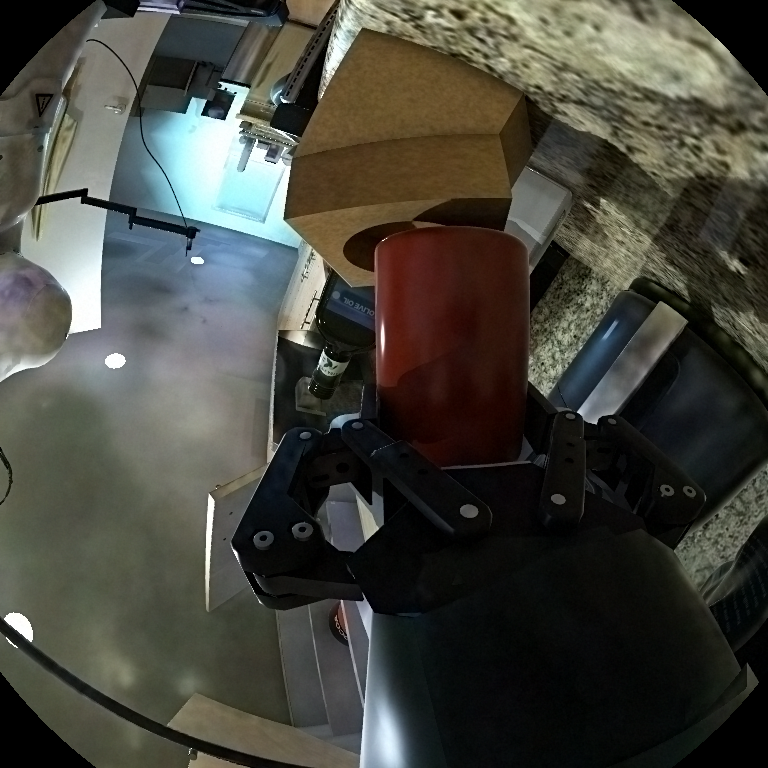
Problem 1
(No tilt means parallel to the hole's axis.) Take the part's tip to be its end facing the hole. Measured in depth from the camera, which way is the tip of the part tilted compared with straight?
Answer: Toward the camera
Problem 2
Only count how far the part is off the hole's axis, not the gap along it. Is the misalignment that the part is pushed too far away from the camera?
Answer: No
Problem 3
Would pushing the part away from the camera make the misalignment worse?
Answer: No
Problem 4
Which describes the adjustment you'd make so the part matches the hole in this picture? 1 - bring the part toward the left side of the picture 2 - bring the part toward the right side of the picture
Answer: 1
